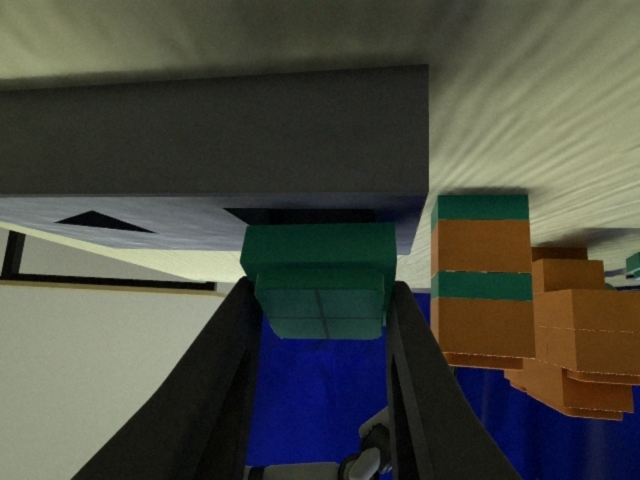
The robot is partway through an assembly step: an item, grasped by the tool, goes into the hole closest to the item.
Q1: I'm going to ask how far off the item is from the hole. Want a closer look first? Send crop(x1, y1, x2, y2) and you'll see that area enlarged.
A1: crop(110, 100, 420, 410)
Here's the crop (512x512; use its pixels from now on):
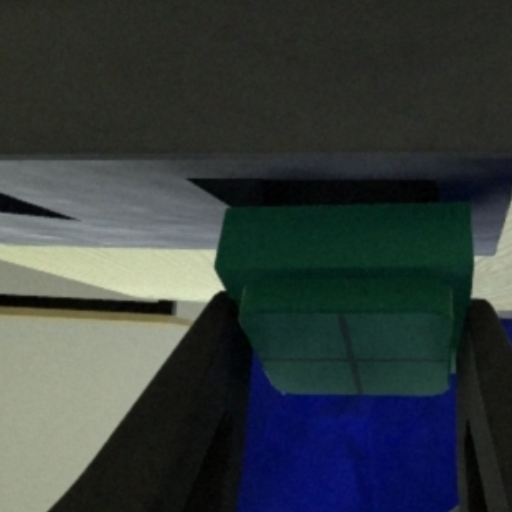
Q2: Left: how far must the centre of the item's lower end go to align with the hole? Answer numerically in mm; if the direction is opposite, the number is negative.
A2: 4
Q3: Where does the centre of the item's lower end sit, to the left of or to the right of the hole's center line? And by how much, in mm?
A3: 4 mm right
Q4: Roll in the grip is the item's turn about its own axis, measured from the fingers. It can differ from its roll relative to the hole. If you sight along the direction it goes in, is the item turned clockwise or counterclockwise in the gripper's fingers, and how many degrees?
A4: Counterclockwise, 4 degrees
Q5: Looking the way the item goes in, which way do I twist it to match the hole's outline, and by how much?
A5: Counterclockwise, 2°
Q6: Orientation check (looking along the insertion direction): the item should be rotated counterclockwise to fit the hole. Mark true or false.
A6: True
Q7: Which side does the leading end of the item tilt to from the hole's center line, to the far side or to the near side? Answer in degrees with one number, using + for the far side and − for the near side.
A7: 25
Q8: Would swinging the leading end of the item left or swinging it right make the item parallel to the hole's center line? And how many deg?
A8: 1 deg left
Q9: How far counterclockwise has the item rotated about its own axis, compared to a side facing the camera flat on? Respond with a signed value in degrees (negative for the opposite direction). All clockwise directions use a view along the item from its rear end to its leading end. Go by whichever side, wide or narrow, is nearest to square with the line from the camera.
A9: 7
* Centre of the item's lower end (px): (356, 269)
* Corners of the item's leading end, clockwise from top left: (225, 207), (470, 201), (461, 319), (273, 319)
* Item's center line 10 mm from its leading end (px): (353, 330)
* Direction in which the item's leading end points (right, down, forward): [0.06, -0.81, 0.58]
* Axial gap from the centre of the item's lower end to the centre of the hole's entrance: 9 mm
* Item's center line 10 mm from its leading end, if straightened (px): (353, 338)
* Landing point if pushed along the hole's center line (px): (359, 209)
